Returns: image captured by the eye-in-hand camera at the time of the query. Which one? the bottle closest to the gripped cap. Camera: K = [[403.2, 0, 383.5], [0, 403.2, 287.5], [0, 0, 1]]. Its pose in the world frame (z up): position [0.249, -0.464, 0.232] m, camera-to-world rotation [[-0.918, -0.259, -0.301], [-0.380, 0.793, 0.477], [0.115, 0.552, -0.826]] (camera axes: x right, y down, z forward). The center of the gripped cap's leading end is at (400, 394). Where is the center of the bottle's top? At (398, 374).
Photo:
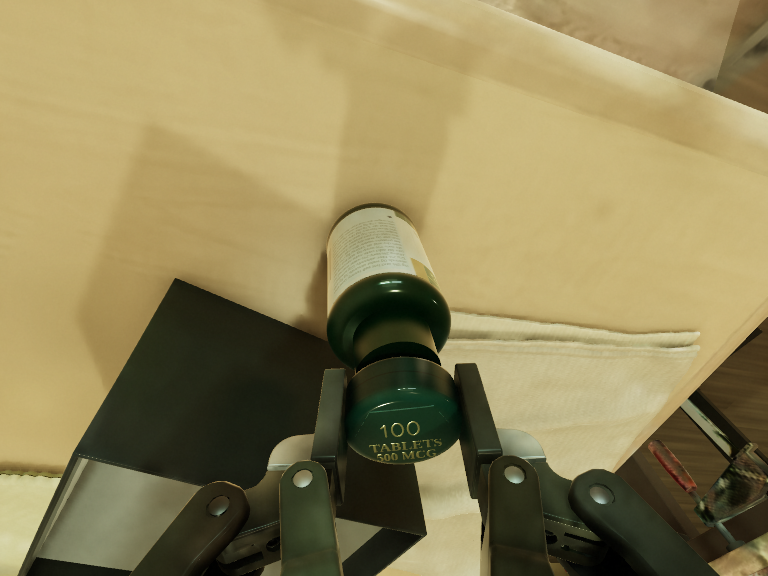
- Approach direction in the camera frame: [-0.12, -0.55, 0.83]

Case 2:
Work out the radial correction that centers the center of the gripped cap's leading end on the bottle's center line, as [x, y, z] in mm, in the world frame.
[2.5, -5.6, 0.0]
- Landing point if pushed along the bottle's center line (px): (399, 386)
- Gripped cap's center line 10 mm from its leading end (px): (402, 418)

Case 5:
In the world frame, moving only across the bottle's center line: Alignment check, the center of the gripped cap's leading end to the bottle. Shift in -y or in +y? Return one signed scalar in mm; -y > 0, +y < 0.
5.6
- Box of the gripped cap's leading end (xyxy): [344, 355, 455, 428]
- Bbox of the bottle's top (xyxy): [355, 341, 441, 404]
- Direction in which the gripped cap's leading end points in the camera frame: [-0.04, -0.58, 0.81]

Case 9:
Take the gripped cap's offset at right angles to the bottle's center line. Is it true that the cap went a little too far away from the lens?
Yes

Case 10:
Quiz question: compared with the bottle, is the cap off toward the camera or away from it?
Away from it
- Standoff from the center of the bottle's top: 3.9 mm
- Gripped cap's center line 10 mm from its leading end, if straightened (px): (405, 418)

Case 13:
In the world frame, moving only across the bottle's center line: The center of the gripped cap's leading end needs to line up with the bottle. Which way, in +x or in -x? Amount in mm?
2.5 mm +x
